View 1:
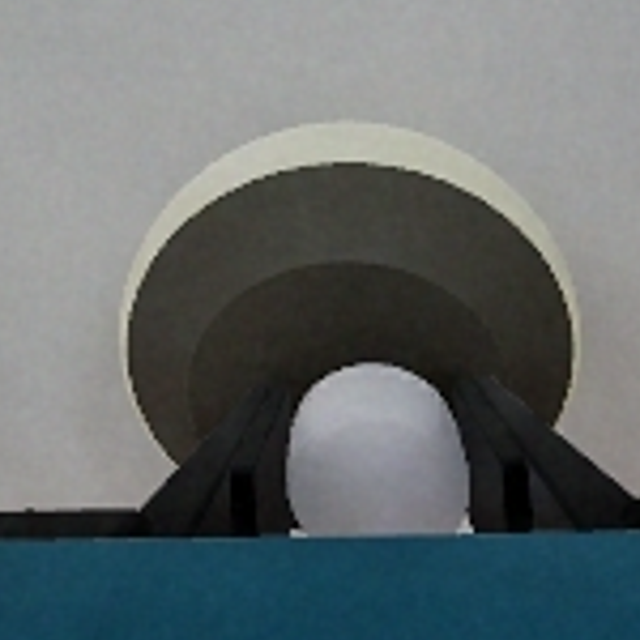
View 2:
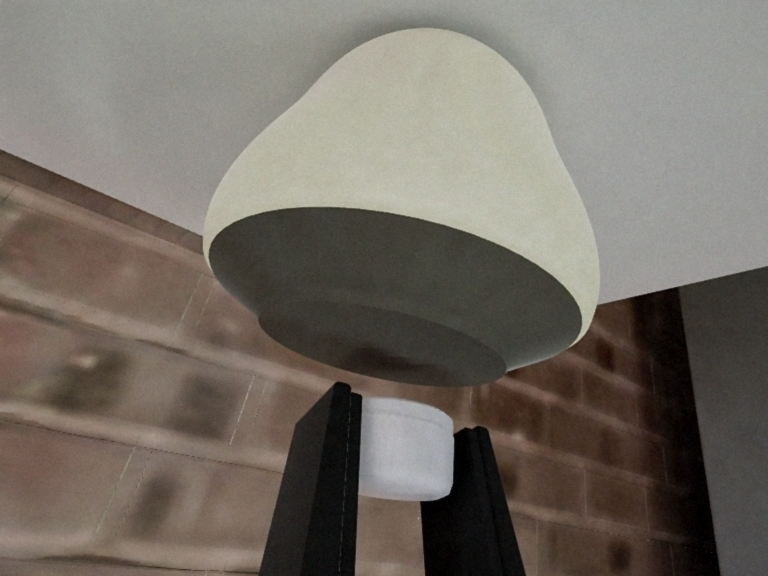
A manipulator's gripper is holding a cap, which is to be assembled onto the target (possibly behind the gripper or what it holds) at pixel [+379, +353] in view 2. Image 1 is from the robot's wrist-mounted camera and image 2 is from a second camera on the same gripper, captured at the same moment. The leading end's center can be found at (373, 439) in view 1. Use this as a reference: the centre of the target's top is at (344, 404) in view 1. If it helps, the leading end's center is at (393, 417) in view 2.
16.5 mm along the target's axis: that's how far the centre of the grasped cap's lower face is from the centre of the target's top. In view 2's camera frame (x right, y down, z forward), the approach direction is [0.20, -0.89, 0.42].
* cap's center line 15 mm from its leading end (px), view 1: (377, 486)
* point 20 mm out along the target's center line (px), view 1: (347, 473)
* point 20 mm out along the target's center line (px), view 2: (364, 425)
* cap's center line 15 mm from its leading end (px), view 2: (387, 479)
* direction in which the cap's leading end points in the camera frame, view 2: [0.10, -0.81, 0.58]
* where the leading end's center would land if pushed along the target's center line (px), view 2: (403, 357)
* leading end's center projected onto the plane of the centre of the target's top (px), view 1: (368, 385)
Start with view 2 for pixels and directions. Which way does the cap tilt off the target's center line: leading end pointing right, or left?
left
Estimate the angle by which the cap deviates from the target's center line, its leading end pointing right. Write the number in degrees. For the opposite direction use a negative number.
-5
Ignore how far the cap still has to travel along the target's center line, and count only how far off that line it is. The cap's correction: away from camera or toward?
Away from the camera.
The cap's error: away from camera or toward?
Toward the camera.
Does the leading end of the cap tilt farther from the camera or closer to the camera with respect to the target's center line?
farther
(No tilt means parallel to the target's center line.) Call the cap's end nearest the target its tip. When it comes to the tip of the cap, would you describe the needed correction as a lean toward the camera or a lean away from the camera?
Toward
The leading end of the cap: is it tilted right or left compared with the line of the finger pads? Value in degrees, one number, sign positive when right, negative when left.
0
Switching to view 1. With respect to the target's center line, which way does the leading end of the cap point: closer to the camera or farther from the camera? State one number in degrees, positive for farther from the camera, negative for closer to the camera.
12
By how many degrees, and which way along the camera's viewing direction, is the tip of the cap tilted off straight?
12° away from the camera
